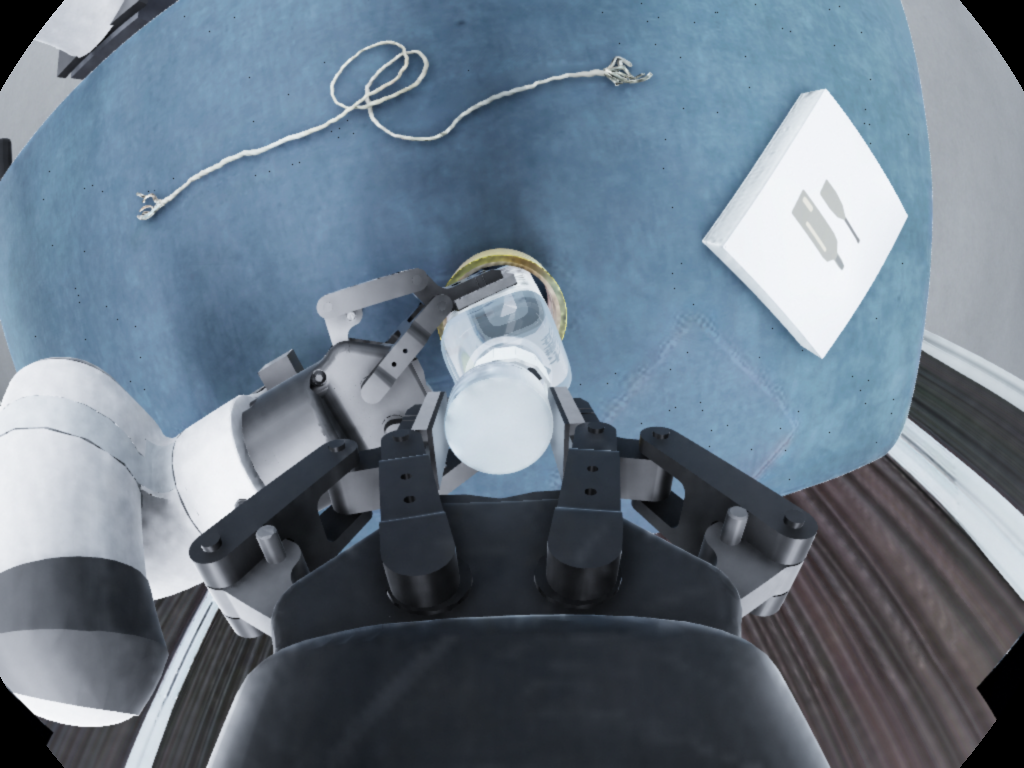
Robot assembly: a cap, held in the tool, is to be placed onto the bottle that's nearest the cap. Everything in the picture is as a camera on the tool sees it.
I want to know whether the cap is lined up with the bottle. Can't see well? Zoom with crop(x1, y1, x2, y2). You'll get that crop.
crop(410, 290, 630, 510)
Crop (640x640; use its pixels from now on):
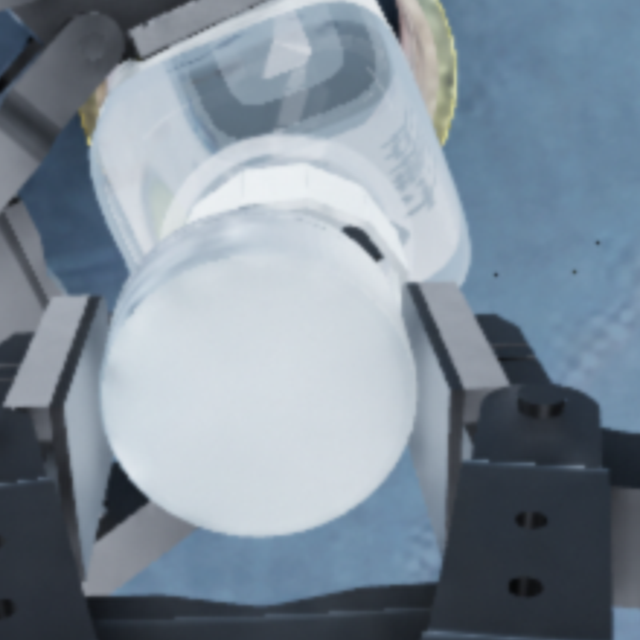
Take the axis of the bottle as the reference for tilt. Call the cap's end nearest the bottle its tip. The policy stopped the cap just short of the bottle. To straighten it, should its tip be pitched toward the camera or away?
Its tip should be pitched toward the camera.
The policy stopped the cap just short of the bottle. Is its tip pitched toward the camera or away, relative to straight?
Its tip is pitched away from the camera.
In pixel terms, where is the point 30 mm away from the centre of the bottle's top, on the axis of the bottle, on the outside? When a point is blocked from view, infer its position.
[297, 426]
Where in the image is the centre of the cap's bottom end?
[257, 348]
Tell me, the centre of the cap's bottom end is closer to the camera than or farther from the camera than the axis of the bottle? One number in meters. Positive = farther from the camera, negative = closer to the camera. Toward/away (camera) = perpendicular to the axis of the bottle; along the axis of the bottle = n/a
0.0034
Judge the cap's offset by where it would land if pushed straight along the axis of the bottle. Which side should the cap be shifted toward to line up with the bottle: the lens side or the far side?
the lens side
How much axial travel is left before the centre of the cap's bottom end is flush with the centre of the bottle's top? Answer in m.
0.0031 m
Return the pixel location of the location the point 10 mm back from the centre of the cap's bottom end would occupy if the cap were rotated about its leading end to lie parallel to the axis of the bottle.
[257, 383]
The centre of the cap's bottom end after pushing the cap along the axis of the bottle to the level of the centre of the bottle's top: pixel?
[256, 338]
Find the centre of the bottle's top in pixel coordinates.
[289, 315]
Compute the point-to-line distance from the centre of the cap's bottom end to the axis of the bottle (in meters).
0.0058
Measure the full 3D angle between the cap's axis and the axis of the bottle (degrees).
4
